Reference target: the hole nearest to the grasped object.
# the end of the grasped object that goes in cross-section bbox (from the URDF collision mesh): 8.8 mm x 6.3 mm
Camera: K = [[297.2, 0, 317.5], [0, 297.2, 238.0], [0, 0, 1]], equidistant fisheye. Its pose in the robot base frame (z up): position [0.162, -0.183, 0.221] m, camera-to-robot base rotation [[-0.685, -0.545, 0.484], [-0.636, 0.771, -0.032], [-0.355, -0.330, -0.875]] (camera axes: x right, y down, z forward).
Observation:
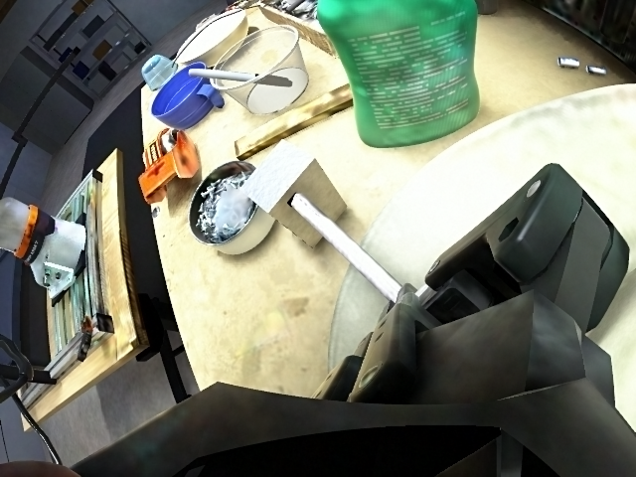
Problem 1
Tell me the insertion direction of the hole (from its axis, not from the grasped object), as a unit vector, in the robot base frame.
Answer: [1.00, 0.00, 0.00]
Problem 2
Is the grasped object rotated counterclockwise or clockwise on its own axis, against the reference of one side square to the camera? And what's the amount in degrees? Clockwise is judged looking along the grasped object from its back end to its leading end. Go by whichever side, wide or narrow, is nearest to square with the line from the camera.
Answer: Unclear from this view: probably between 27° counterclockwise and 56° counterclockwise. A closer look or another angle would help.
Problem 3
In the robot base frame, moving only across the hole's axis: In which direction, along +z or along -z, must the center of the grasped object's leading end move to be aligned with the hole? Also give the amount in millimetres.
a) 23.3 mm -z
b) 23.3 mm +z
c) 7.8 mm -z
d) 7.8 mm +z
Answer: c
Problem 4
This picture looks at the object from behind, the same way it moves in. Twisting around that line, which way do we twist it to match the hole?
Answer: Clockwise.
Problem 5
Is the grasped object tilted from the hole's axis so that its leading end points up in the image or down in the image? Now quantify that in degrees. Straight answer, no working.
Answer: Up, 6°
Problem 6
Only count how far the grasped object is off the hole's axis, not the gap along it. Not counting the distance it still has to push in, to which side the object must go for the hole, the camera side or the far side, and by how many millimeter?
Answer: To the far side, 7.7 mm.
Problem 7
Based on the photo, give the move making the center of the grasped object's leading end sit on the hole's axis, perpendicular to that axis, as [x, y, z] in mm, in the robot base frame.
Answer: [0.0, 0.4, -7.8]
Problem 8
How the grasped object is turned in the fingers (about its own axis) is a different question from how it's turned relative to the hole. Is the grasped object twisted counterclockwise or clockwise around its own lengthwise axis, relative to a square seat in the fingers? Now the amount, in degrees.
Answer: Can't tell exactly from this view: somewhere between 8° counterclockwise and 38° counterclockwise. A closer look or another angle would help.
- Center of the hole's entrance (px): (293, 199)
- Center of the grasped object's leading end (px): (296, 198)
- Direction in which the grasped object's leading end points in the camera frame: [-0.63, -0.62, 0.47]
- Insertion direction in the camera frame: [-0.68, -0.55, 0.48]
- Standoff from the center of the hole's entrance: 7.1 mm
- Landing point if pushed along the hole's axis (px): (289, 193)
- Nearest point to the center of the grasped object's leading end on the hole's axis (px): (300, 204)
